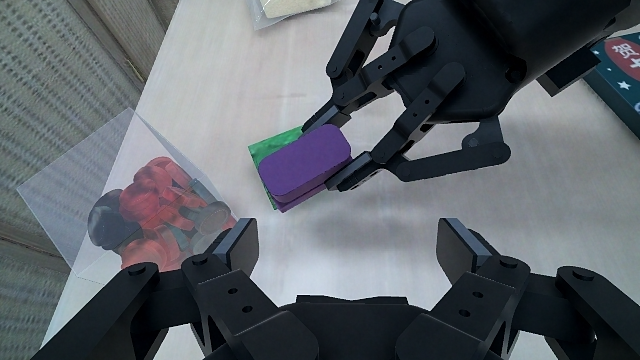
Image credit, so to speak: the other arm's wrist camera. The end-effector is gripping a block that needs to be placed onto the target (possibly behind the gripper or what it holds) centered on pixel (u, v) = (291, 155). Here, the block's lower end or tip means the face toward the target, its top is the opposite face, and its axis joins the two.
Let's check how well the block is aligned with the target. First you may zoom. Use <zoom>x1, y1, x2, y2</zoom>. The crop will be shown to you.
<zoom>210, 100, 410, 300</zoom>
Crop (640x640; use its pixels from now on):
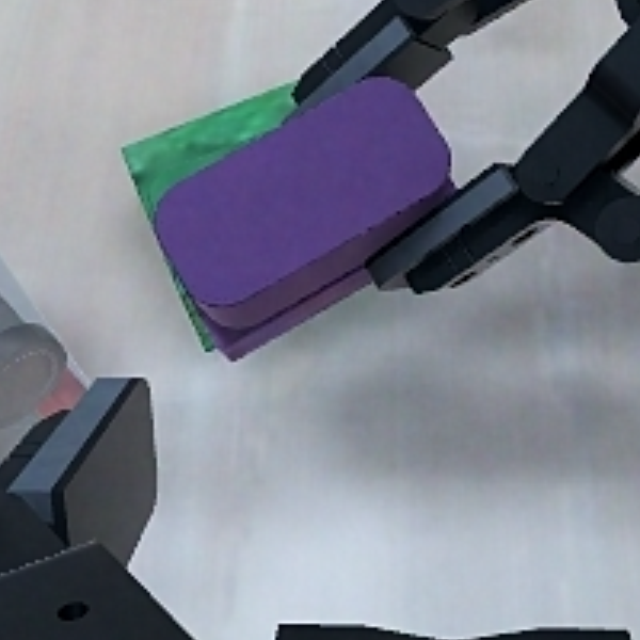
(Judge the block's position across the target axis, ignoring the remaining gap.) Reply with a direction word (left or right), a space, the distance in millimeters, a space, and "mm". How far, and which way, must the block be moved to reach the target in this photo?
left 10.7 mm
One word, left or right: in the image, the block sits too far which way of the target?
right
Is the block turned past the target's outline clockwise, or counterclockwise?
counterclockwise
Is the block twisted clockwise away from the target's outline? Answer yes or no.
No
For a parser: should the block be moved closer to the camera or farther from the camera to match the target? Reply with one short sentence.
It should be moved farther from the camera.
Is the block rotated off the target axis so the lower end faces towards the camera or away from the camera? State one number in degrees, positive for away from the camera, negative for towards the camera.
+14
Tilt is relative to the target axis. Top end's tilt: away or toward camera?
toward
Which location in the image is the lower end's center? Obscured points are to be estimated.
(317, 242)
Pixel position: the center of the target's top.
(259, 177)
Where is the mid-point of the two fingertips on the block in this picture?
(368, 191)
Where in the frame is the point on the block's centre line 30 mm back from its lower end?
(306, 203)
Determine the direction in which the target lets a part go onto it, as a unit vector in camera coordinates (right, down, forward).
[0.06, 0.49, 0.87]
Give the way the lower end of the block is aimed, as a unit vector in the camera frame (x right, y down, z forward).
[0.04, 0.26, 0.97]
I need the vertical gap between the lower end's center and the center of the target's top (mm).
14.1 mm
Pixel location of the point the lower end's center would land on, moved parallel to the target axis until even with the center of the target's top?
(322, 270)
